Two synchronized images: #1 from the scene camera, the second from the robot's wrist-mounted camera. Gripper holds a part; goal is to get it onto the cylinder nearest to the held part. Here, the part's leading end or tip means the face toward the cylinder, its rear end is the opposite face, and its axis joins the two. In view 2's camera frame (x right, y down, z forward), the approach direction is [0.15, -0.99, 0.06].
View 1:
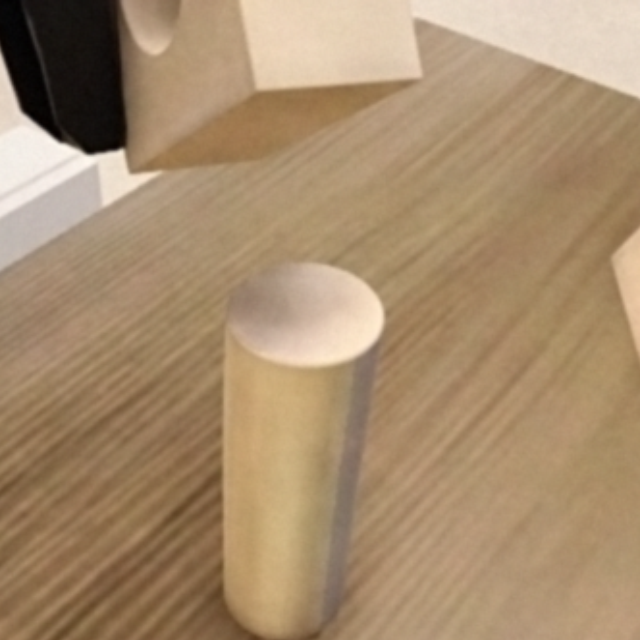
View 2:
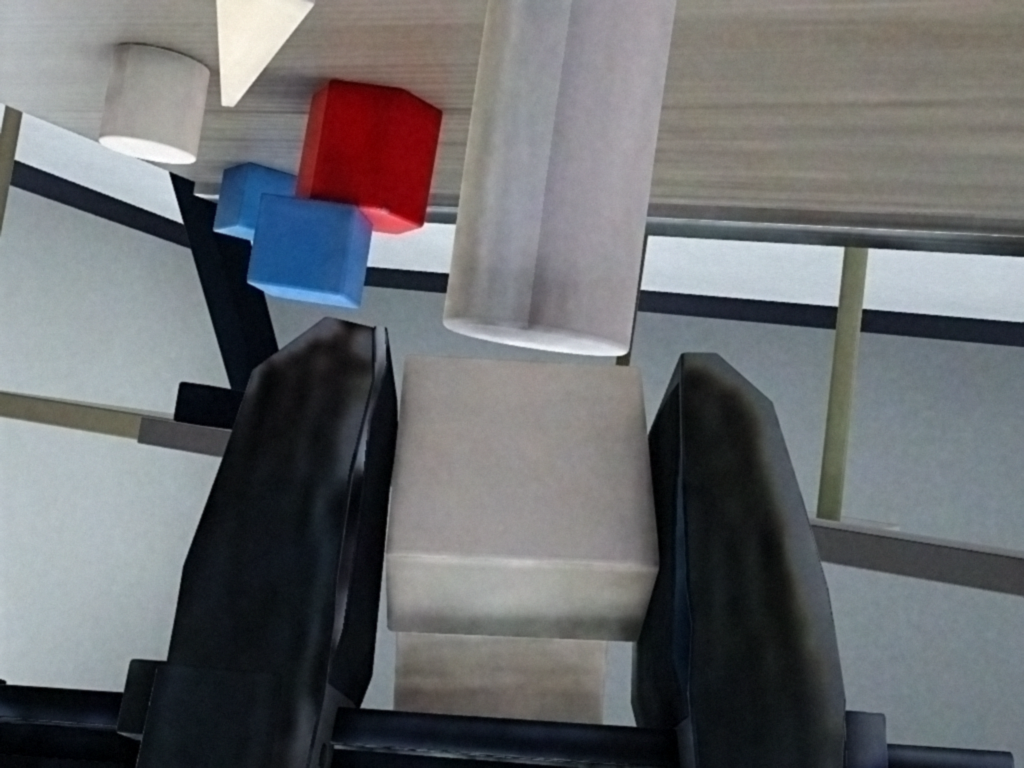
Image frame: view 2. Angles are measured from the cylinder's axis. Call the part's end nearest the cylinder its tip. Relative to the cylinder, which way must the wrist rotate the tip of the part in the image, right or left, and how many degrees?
Right, 6 degrees

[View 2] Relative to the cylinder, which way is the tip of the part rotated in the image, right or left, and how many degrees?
Left, 6 degrees

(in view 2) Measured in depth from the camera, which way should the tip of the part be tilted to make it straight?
Toward the camera

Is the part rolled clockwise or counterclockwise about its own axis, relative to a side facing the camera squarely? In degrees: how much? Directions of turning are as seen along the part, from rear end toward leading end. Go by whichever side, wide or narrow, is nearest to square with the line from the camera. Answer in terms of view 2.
Clockwise, 4°

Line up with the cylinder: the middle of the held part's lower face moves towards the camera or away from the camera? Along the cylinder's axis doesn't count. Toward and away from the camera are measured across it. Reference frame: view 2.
Away

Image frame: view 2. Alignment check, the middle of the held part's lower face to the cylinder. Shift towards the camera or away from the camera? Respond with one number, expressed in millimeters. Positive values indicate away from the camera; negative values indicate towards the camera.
+18

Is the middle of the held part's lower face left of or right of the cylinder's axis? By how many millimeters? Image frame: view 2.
0 mm
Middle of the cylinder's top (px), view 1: (306, 309)
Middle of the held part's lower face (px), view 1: (259, 132)
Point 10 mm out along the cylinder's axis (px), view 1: (309, 264)
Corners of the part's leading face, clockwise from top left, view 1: (127, 175), (257, 92), (424, 79), (261, 160)
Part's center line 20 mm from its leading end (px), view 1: (236, 12)
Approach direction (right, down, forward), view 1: [-0.11, 0.67, 0.73]
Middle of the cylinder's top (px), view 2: (534, 342)
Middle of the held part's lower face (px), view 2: (506, 512)
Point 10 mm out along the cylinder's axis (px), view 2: (525, 404)
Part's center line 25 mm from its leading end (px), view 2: (504, 673)
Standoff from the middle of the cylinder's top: 26 mm
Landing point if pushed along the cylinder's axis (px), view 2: (534, 329)
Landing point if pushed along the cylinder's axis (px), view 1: (257, 257)
